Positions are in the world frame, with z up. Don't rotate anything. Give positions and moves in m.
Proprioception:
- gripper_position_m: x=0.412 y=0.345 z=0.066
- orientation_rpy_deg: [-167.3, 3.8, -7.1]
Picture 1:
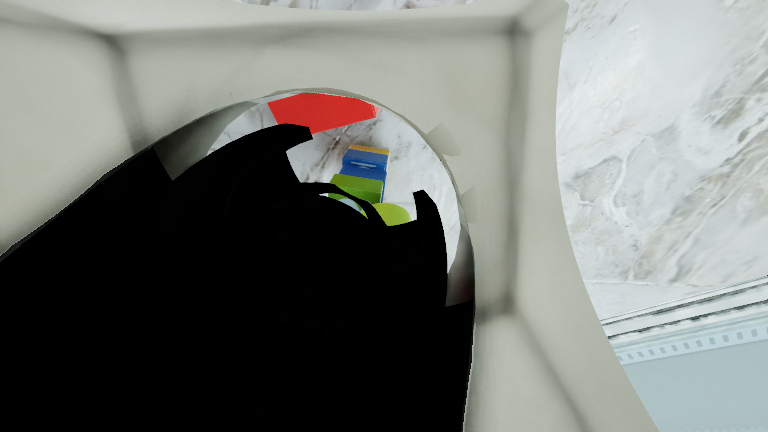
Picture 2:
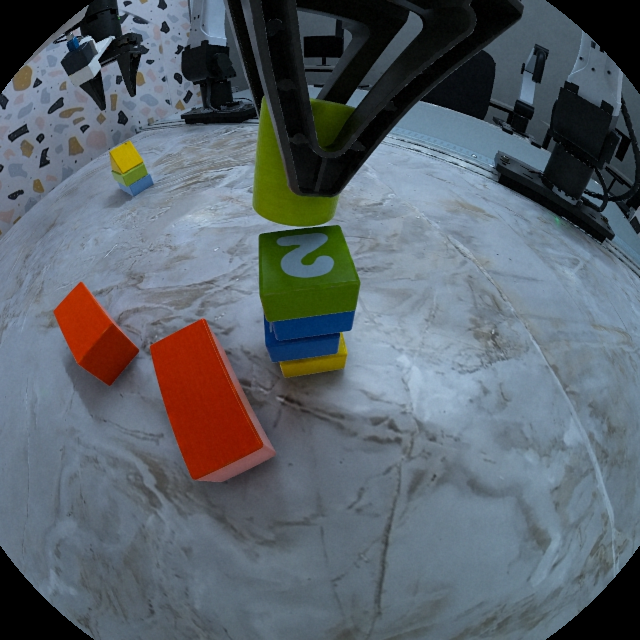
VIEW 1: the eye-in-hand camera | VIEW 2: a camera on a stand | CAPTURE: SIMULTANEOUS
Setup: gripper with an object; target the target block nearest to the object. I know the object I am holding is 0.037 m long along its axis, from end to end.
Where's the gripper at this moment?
x=0.412 y=0.345 z=0.066
